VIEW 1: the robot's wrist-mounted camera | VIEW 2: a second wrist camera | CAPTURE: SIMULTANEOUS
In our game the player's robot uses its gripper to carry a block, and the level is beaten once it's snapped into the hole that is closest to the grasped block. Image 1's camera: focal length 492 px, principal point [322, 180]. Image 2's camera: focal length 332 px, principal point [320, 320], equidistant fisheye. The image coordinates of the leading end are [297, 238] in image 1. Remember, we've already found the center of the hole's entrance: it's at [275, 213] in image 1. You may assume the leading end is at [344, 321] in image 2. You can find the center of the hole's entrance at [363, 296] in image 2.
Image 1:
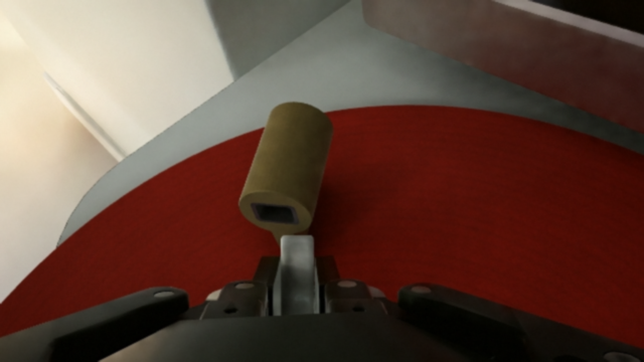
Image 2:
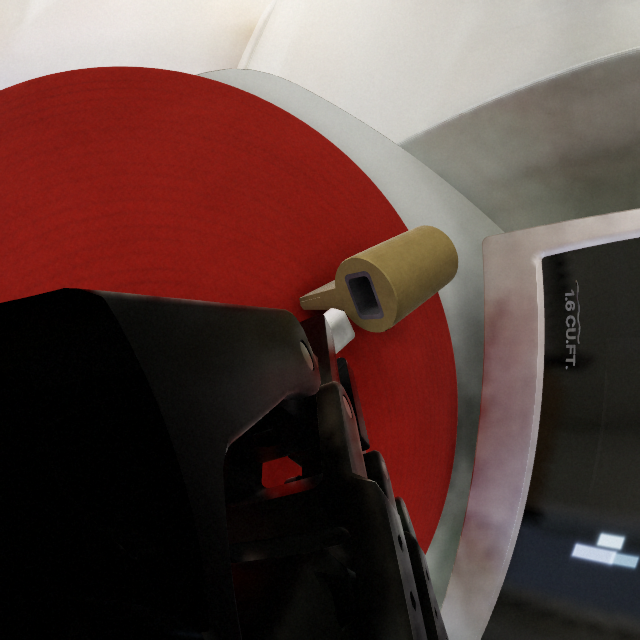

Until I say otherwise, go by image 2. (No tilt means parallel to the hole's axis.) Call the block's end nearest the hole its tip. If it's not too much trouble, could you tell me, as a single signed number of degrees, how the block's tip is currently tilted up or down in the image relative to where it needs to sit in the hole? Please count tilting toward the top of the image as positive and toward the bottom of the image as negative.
+8.2°
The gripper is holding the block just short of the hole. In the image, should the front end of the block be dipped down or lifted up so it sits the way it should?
down
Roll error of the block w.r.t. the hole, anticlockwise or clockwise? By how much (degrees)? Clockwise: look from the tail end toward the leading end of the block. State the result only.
clockwise, 11.0 deg
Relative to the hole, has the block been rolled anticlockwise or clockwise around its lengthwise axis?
clockwise
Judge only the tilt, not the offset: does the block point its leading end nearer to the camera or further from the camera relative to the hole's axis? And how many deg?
nearer, 11.7 deg
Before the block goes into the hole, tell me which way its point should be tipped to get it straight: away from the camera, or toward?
Away
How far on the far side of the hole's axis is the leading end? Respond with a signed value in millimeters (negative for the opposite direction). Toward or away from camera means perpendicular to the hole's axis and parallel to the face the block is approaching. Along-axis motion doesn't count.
12.0
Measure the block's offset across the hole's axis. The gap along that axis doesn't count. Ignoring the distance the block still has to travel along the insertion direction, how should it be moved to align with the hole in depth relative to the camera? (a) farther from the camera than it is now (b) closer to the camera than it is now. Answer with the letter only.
b
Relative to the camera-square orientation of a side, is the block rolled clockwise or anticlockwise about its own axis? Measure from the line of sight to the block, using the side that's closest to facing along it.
clockwise
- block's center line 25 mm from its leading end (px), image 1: [297, 305]
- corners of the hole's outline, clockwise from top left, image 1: [254, 204], [290, 207], [295, 222], [260, 219]
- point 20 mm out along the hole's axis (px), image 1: [260, 262]
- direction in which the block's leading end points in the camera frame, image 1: [-0.03, -0.87, 0.49]
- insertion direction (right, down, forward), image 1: [0.19, -0.79, 0.58]
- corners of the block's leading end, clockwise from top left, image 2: [331, 305], [345, 309], [358, 336], [343, 331]
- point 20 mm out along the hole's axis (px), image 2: [320, 322]
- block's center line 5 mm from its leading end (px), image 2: [334, 329]
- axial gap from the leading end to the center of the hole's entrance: 3.3 mm
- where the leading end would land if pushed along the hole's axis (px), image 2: [350, 317]
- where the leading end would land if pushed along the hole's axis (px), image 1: [299, 230]
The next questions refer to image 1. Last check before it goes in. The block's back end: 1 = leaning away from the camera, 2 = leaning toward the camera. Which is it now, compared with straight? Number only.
1
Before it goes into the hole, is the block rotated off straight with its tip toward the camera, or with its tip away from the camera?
It's rotated with its tip toward the camera.
